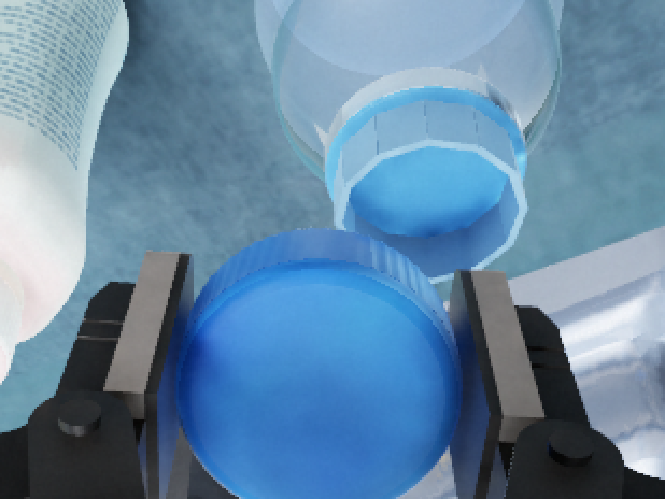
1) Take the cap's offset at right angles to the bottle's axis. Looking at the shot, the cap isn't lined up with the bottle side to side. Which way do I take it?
Right

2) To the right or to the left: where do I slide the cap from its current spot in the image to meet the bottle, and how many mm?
To the right, 19.7 mm

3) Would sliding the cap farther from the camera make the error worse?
No

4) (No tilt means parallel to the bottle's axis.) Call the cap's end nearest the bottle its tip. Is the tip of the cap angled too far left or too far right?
Too far left

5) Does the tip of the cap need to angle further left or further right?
Further right

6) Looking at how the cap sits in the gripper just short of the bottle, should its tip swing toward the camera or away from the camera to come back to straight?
Its tip should swing 24° toward the camera.

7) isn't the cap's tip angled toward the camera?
no

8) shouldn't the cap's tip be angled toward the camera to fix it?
yes
